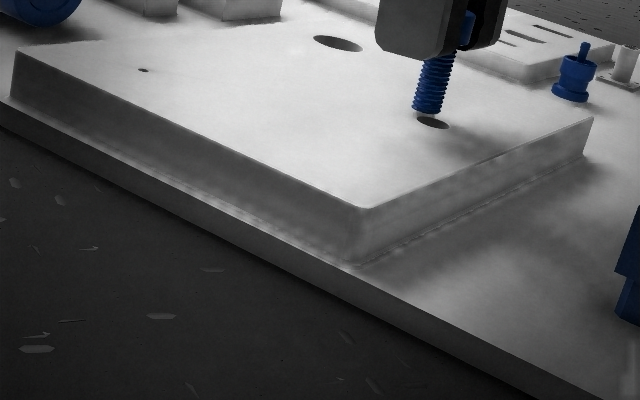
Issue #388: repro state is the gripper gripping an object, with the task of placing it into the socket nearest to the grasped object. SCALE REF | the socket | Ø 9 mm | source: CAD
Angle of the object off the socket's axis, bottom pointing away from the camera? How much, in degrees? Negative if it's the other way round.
-0.4
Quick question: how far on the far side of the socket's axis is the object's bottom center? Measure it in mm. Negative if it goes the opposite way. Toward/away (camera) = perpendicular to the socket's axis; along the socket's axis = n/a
4
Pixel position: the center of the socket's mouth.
[433, 122]
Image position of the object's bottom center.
[425, 109]
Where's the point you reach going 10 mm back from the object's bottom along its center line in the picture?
[434, 75]
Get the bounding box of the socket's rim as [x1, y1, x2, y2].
[417, 116, 449, 128]
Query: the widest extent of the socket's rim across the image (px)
33
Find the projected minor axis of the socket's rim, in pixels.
9
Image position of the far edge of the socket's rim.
[434, 118]
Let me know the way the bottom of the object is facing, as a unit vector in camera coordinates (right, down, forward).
[-0.22, 0.91, 0.35]
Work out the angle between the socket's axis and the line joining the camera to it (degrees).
74.6
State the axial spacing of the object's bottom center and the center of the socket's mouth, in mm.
2
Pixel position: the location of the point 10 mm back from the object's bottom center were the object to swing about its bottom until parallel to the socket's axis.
[435, 75]
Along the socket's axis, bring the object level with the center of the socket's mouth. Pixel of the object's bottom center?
[423, 116]
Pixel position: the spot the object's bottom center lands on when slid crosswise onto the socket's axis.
[435, 116]
